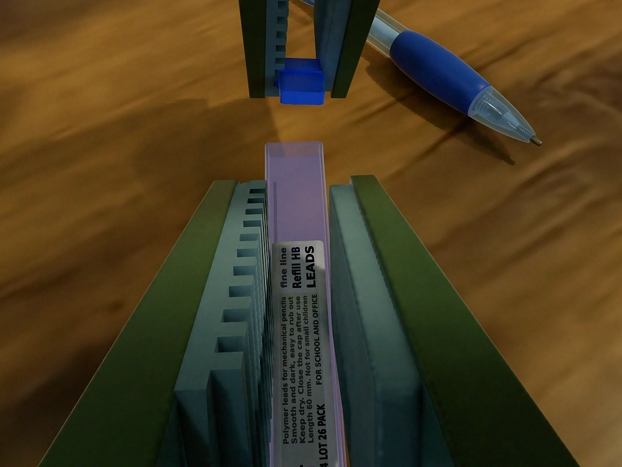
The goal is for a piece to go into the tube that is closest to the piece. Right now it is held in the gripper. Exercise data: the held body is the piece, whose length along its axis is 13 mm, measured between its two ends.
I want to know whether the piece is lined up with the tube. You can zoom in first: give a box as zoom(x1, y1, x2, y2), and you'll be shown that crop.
zoom(210, 20, 420, 230)
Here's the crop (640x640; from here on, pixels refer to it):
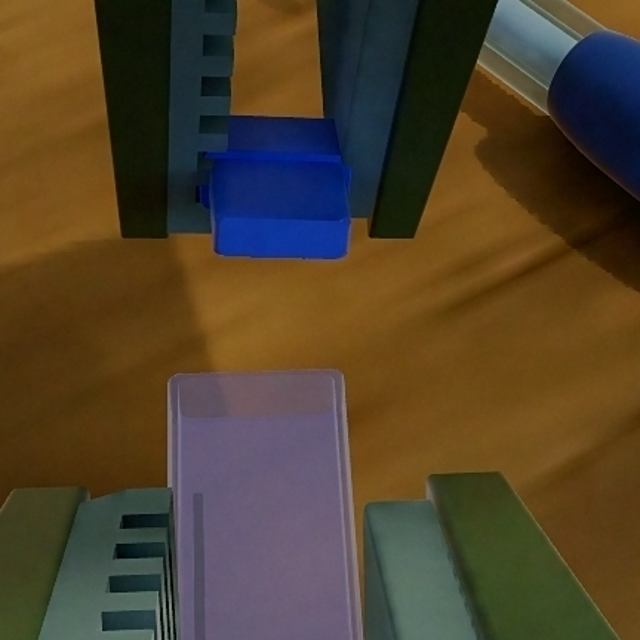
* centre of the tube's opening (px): [256, 396]
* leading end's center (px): [282, 238]
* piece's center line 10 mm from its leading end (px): [273, 163]
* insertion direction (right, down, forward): [0.04, 0.84, -0.55]
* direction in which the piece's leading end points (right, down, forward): [0.08, 0.71, -0.70]
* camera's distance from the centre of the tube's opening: 10.6 cm
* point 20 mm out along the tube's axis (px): [248, 172]
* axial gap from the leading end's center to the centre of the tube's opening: 1.66 cm
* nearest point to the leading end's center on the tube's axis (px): [249, 207]
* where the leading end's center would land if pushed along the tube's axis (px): [292, 426]
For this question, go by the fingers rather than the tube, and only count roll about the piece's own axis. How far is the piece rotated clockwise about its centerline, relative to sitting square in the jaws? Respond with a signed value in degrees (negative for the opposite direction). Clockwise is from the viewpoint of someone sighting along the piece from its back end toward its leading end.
-1
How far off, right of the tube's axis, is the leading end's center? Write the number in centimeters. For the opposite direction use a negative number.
0.21
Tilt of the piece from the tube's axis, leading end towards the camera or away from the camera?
towards
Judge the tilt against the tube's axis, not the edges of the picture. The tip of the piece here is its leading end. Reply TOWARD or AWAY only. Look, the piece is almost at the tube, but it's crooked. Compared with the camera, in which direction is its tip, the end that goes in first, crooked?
TOWARD
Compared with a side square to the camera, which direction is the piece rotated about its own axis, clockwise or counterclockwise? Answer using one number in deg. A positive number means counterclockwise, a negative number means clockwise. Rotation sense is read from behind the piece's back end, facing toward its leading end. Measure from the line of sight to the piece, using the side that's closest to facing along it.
10
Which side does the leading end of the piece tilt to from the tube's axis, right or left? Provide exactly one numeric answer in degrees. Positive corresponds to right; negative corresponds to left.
2
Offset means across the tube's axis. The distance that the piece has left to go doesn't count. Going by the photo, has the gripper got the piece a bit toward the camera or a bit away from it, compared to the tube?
A bit away from the camera, 2.9 mm.
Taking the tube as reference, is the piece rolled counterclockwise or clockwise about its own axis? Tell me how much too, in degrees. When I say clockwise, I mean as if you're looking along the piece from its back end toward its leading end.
counterclockwise, 6 degrees
